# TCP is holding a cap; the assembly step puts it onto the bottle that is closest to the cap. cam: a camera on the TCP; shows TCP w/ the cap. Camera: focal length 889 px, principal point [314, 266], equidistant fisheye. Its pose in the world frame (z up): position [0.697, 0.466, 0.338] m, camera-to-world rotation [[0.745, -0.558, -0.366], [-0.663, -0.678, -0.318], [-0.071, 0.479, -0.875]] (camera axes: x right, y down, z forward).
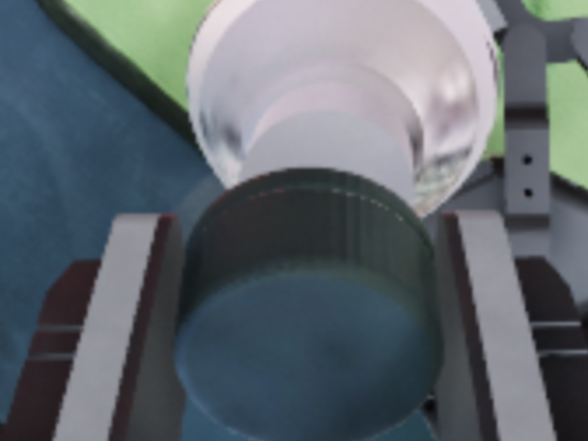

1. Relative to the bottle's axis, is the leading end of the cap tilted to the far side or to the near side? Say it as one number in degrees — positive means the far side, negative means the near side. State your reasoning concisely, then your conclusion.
If it were straight, the cap would be seen about 29° from end-on
It's seen about 40° from end-on
Its back end leans 40 - 29 = 11° to the far side, so its leading end points to the near side
So: -11

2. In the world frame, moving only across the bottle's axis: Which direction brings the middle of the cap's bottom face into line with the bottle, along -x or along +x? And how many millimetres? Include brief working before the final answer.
Move right ≈ 0.6 mm, along [0.65, -0.76, 0.00]
Move to the far side ≈ 0.6 mm, along [-0.76, -0.65, 0.00]
x: 0.6 × 0.65 + 0.6 × -0.76 = -0.1 mm
So: 0.1 mm -x

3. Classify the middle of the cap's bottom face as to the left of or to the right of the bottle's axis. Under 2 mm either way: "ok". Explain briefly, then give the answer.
Leading end at [310, 269], bottle at [325, 195]
Gap along the axis ≈ 24.5 mm
Pushed straight on, it lands at [322, 191]
Its miss has a component of 4.1 px left
Scale that way ≈ 6.63 px/mm
Offset = 4.1 / 6.63 = 0.6 mm
So: ok

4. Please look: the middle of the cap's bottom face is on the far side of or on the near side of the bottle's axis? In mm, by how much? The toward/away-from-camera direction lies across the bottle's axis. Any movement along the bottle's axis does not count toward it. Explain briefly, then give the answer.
Leading end at [310, 269], bottle at [325, 195]
Gap along the axis ≈ 24.5 mm
Pushed straight on, it lands at [322, 191]
Its miss has a component of 3.6 px to the near side
Scale that way ≈ 6.04 px/mm
Offset = 3.6 / 6.04 = 0.6 mm
So: 0.6 mm to the near side

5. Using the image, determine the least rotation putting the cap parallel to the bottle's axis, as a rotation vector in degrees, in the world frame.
[-11, 5, 0]

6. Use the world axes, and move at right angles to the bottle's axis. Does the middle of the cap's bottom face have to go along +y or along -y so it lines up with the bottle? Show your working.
Move right ≈ 0.6 mm, along [0.65, -0.76, 0.00]
Move to the far side ≈ 0.6 mm, along [-0.76, -0.65, 0.00]
y: 0.6 × -0.76 + 0.6 × -0.65 = -0.8 mm
So: -y

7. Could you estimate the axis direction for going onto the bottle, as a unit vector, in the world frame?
[0.00, 0.00, -1.00]

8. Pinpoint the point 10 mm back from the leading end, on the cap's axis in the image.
[309, 324]

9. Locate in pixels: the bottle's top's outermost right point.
[414, 208]

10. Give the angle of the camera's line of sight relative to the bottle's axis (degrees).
24

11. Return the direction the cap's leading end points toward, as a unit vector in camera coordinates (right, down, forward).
[0.01, -0.64, 0.77]

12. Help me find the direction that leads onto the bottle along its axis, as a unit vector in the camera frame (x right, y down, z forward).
[0.07, -0.48, 0.87]

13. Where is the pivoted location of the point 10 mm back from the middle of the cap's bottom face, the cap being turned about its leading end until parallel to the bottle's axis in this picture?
[303, 311]

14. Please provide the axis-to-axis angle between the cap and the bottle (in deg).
12
